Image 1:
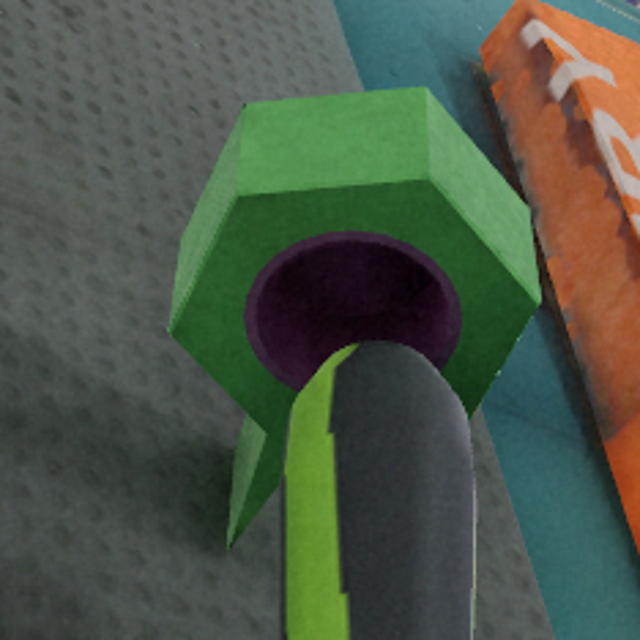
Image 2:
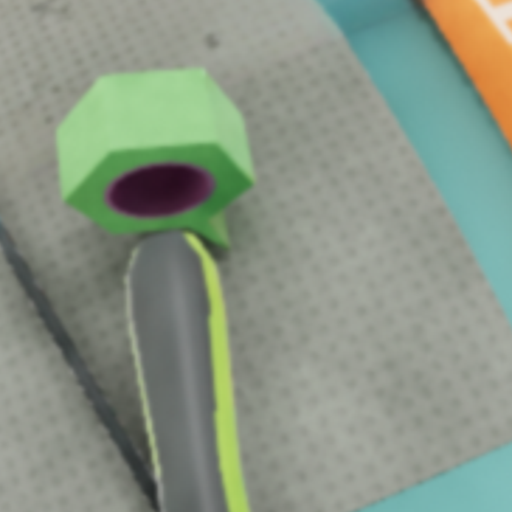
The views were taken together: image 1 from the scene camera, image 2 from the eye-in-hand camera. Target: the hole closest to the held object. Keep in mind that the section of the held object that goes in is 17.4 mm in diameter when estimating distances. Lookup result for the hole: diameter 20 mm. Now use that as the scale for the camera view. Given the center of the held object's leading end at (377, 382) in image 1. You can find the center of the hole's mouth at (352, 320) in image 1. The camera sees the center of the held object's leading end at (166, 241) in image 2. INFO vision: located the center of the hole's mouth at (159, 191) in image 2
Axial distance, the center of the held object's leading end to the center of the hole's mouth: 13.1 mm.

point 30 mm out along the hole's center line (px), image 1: (351, 525)
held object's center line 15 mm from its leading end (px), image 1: (379, 491)
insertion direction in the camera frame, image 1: [0.06, -0.46, 0.89]
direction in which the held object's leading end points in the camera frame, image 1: [0.06, -0.47, 0.88]
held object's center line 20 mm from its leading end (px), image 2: (181, 340)
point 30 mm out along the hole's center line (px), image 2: (179, 330)
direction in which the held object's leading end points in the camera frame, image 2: [-0.14, -0.97, 0.20]
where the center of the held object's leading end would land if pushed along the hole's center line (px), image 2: (158, 183)
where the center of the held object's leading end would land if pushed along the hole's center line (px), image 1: (376, 300)

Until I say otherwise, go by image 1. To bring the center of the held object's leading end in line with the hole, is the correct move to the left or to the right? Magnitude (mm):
2 mm left

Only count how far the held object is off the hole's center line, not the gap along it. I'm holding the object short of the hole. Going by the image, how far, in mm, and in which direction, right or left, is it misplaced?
2 mm, right

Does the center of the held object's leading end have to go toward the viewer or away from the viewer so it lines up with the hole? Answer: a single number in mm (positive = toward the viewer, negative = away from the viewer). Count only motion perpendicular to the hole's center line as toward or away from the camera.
-2

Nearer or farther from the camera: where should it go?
farther

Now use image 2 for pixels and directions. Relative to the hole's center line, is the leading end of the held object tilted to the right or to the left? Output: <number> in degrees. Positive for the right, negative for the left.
-0.5
